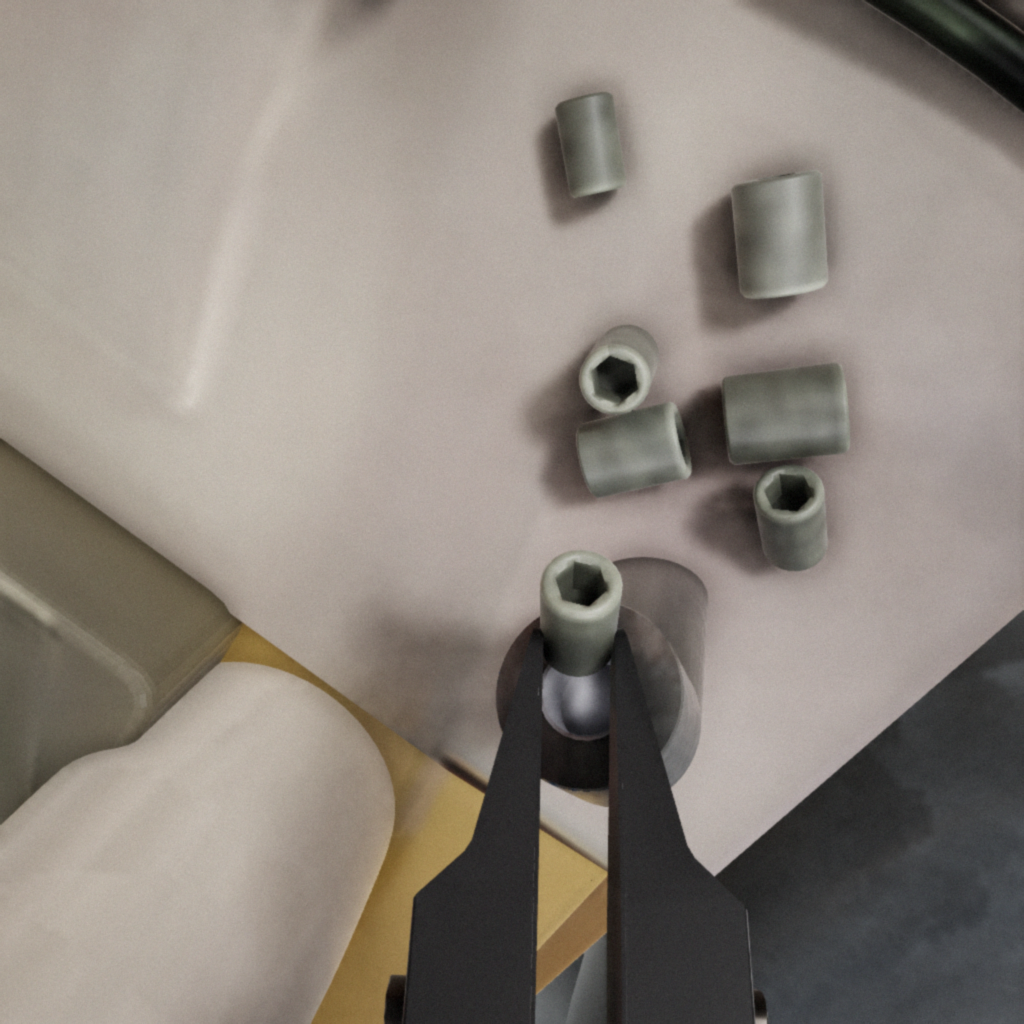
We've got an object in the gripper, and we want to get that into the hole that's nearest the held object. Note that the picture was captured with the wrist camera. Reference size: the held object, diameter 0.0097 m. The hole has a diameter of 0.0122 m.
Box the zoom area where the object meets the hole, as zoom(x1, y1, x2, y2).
zoom(430, 530, 700, 800)
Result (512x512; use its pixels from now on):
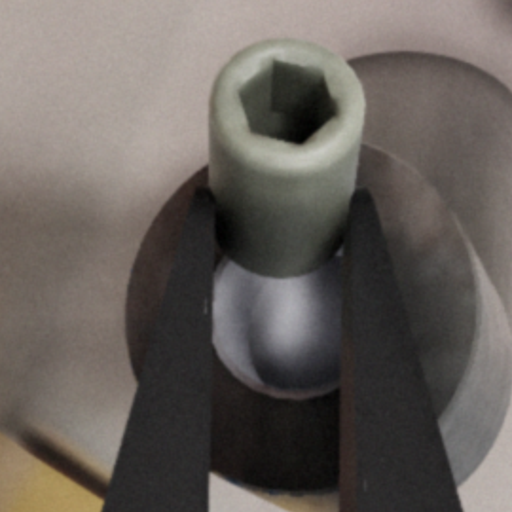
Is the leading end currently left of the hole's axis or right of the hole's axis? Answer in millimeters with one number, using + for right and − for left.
+0.4
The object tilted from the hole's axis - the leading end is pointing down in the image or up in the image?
Down
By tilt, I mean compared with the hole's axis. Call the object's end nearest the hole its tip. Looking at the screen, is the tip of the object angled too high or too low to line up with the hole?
Too low
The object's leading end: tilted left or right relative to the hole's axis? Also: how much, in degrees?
Left, 15°
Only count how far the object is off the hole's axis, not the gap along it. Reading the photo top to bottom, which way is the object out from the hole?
Toward the top
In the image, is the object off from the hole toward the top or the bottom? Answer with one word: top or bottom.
top
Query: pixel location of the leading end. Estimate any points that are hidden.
(279, 218)
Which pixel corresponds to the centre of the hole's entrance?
(295, 305)
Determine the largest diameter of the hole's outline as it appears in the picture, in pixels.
171 px
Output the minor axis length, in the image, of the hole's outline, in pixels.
164 px
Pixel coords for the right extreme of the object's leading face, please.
(349, 221)
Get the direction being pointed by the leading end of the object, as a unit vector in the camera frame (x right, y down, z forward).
[0.03, 0.57, 0.82]
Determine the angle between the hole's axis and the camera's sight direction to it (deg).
18°
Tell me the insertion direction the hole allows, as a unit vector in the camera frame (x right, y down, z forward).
[0.29, 0.38, 0.88]
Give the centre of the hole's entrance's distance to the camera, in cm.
12.9 cm
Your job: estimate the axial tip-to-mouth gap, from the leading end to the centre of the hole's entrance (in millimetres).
6.6 mm
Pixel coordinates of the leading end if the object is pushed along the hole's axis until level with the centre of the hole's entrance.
(299, 241)
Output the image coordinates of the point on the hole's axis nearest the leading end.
(274, 284)
